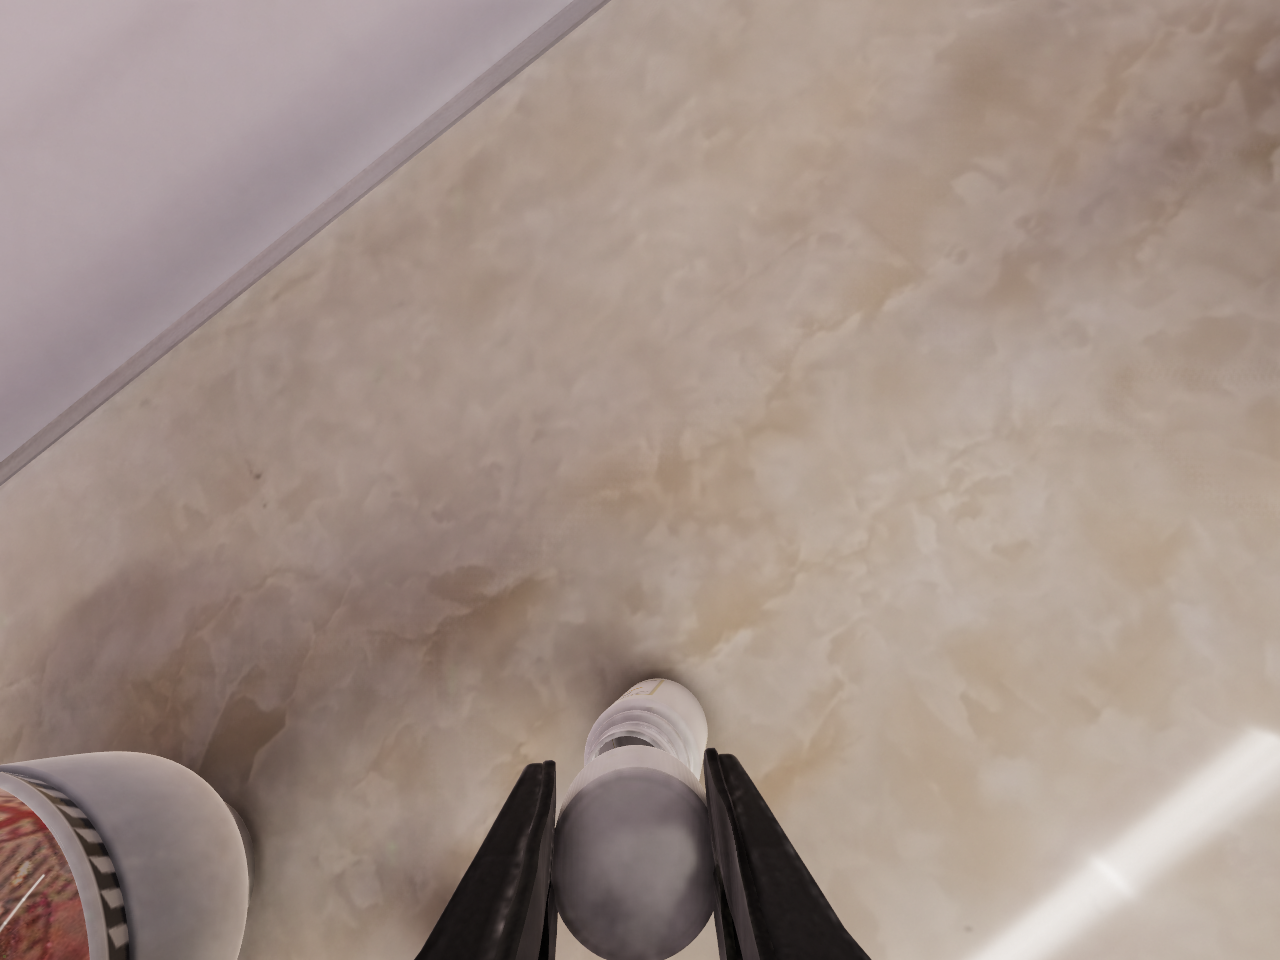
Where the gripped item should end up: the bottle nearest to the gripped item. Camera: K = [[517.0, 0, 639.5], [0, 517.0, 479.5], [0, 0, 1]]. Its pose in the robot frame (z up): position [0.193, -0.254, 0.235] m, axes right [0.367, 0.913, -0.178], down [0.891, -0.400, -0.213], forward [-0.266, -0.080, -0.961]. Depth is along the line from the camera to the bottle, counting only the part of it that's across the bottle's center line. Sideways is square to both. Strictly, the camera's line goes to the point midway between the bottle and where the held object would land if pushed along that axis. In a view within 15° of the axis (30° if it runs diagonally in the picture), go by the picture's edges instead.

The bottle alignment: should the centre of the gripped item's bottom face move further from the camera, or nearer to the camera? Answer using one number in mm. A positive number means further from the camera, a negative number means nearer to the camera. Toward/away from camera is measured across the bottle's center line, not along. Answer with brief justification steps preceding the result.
Leading end at (635, 828), bottle at (628, 782)
Gap along the axis ≈ 36.9 mm
Pushed straight on, it lands at (662, 765)
Its miss has a component of 33.4 px nearer to the camera
Scale that way ≈ 4.13 px/mm
Offset = 33.4 / 4.13 = 8.1 mm
Final answer: 8.1

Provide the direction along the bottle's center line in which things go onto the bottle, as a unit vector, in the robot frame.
[0.00, 0.00, -1.00]

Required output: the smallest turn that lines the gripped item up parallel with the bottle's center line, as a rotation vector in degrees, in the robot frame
[10, -4, 0]

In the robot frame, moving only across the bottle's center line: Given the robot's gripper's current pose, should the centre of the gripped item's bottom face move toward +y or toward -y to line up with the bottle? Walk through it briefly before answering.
Move to the right ≈ -5.5 mm, along [0.77, 0.64, 0.00]
Move further from the camera ≈ 8.1 mm, along [0.64, -0.77, 0.00]
y: -5.5 × 0.64 + 8.1 × -0.77 = -9.8 mm
Final answer: -y

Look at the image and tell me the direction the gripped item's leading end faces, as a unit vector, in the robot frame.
[-0.08, -0.18, -0.98]
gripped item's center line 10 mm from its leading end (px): (636, 855)
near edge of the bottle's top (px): (651, 737)
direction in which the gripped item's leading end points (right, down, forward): [-0.01, 0.21, 0.98]
